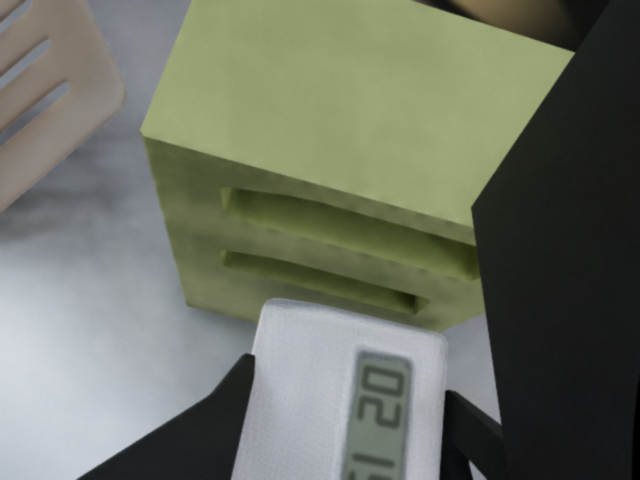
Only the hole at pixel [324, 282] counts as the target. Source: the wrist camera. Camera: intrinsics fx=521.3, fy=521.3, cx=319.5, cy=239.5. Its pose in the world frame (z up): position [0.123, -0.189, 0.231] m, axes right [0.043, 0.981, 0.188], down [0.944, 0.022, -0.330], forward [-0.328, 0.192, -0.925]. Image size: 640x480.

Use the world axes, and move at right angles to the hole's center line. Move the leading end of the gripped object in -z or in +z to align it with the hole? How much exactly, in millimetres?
16.2 mm +z

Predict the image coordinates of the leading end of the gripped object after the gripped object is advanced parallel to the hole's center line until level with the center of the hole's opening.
(357, 308)

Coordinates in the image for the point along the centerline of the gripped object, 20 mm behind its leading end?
(345, 390)

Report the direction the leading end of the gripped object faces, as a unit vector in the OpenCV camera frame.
[0.17, -0.88, 0.43]

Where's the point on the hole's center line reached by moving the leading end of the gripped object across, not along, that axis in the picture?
(322, 295)

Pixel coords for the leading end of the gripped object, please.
(355, 319)

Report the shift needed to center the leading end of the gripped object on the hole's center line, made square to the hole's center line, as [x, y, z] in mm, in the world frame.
[-3.3, -12.8, 16.2]

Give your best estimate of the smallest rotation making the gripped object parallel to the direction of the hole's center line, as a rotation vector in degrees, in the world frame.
[1, 4, -1]

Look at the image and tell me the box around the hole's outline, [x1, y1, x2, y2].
[220, 250, 428, 314]

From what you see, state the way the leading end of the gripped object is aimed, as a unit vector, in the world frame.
[-0.97, 0.23, -0.08]

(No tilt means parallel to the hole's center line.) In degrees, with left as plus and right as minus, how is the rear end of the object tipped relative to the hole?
-2°

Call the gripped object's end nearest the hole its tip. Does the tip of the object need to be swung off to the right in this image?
Yes.

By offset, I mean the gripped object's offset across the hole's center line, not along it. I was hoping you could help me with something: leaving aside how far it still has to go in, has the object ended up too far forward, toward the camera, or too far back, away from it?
back

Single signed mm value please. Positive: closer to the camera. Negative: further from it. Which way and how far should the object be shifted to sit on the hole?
18.3

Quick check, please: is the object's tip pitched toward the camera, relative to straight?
No

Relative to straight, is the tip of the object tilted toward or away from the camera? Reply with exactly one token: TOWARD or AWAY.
AWAY

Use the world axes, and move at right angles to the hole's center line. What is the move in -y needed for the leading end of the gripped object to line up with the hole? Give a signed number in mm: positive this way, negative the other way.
12.8

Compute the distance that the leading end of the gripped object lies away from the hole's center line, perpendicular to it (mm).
20.9
